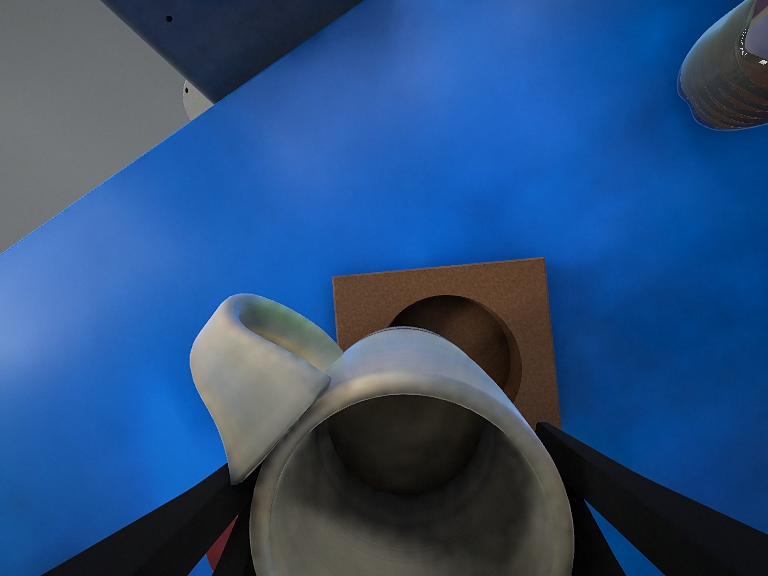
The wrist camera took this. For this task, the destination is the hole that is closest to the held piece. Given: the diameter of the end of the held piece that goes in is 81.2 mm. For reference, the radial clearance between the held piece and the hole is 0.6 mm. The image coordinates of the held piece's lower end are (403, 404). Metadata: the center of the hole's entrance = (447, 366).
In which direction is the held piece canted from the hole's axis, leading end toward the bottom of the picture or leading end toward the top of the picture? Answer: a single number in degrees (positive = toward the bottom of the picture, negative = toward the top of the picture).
+1
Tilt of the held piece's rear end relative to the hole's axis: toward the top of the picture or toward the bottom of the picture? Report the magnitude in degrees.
Up, 1°
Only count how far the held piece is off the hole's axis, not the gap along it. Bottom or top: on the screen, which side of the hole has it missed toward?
bottom
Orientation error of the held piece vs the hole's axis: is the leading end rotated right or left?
Left
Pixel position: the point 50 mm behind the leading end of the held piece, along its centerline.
(407, 444)
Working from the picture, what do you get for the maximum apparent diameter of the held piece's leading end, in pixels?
158 px
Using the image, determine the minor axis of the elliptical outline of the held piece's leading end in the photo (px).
154 px
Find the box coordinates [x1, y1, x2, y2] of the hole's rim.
[377, 295, 521, 438]
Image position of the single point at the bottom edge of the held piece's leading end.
(404, 483)
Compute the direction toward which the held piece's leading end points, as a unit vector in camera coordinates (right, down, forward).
[0.03, 0.04, 1.00]
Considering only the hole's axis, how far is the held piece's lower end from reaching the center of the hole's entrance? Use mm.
Can't tell exactly from nearly end-on: probably 17 to 39 mm. A look from the side would settle it.
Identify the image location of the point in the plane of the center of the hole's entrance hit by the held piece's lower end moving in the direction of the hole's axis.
(406, 391)
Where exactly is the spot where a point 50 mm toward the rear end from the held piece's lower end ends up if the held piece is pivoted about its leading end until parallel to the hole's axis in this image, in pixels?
(396, 446)
